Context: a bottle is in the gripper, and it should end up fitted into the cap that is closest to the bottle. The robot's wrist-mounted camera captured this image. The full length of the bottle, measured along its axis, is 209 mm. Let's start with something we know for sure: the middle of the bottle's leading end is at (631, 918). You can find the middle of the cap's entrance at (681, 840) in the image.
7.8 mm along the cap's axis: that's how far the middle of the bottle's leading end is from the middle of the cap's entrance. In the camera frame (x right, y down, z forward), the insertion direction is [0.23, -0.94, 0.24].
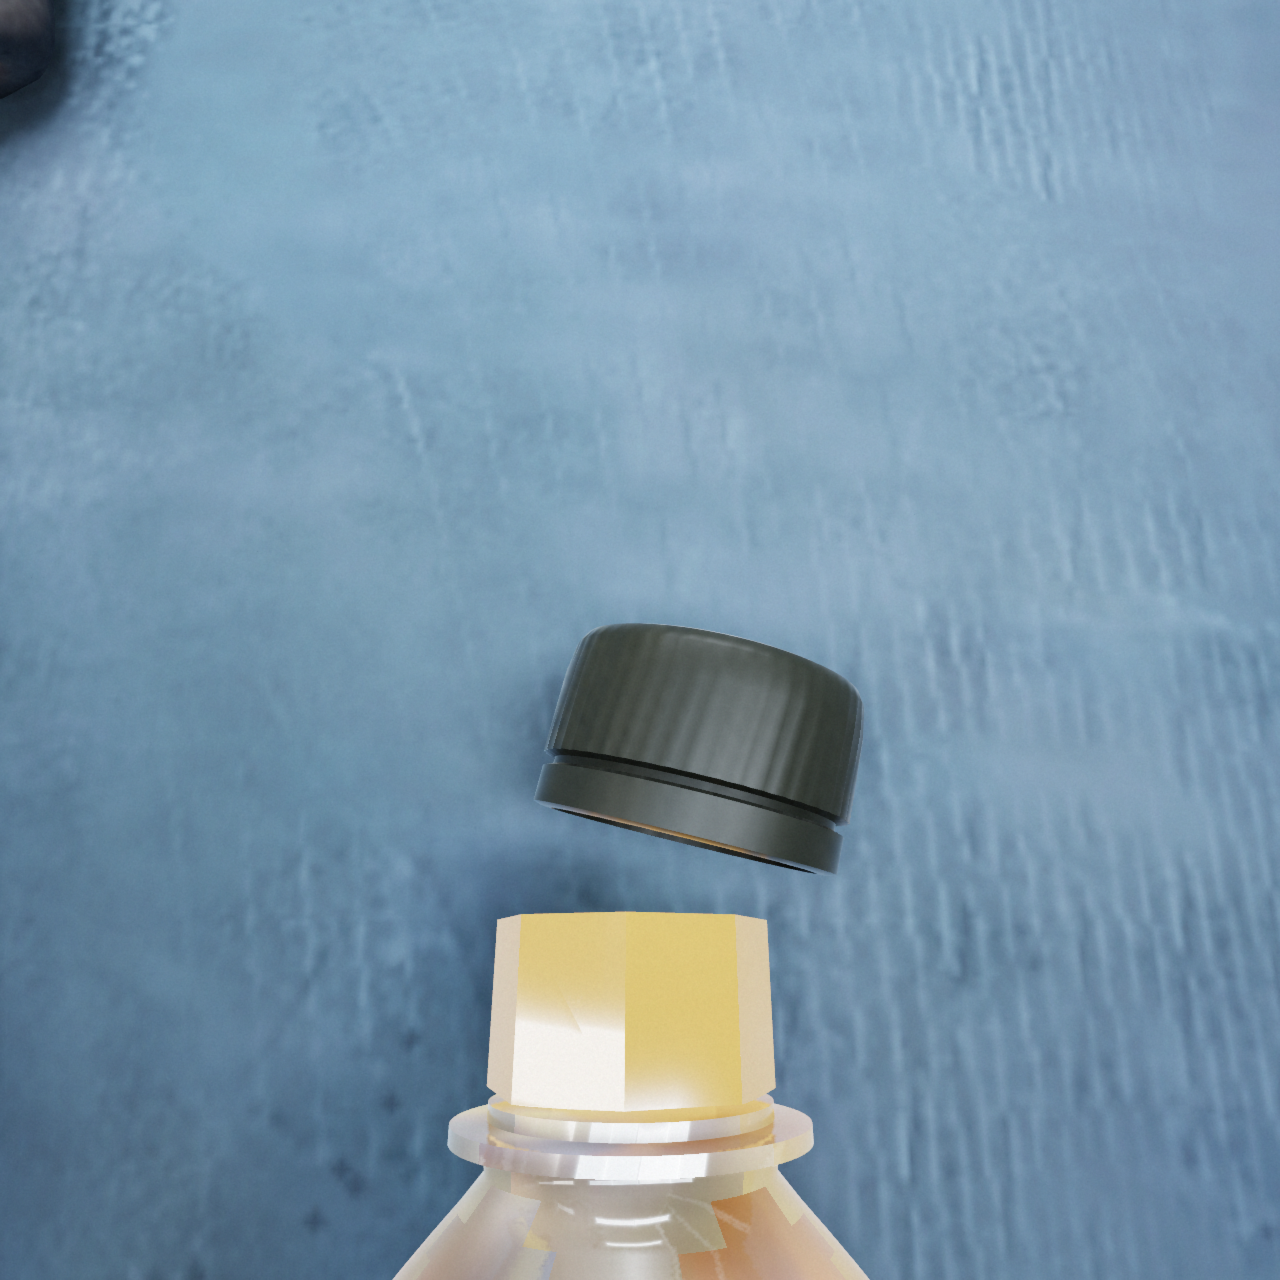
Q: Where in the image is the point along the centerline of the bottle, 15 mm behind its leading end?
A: (631, 1109)
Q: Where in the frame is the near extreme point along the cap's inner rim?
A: (685, 837)
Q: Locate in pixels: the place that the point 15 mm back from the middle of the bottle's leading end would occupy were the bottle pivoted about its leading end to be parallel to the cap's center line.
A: (590, 1098)
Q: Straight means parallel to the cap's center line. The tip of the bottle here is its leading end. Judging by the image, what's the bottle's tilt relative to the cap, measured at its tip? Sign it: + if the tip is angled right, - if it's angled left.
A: -14°
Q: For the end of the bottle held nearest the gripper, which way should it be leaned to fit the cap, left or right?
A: left
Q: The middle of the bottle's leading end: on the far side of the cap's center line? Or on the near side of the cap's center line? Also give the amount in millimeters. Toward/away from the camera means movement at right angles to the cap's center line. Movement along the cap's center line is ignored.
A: Unclear from this view: probably between 9.0 mm to the near side and 5.0 mm to the far side. I'd look again from closer, or from another side.
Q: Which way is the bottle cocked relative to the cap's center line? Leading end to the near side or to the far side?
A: far side
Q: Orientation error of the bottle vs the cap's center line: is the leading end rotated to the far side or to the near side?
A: far side
